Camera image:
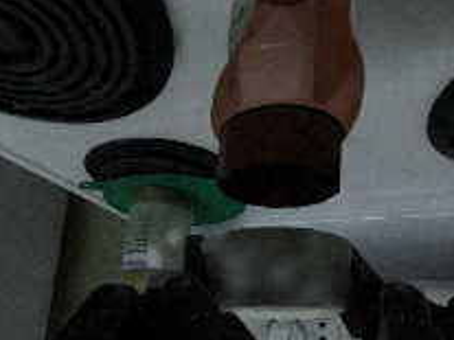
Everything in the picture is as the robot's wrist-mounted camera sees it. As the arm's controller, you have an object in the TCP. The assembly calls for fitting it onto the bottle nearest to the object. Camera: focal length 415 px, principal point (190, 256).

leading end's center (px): (272, 248)
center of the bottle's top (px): (277, 188)
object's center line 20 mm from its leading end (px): (272, 302)
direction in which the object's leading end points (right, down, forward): [0.05, -0.97, 0.23]
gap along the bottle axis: 25 mm
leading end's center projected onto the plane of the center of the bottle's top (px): (276, 185)

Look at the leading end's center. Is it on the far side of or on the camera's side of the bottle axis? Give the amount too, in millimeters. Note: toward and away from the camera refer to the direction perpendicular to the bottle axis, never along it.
Hard to tell from this view: probably between 9 mm to the camera's side and 1 mm to the far side. A closer look or another angle would help.

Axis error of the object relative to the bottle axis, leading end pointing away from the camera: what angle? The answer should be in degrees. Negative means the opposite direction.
+0.9

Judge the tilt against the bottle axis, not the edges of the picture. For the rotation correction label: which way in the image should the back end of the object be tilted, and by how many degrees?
Left, 3.5°

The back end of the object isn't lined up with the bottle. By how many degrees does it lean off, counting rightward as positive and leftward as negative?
+3.5°
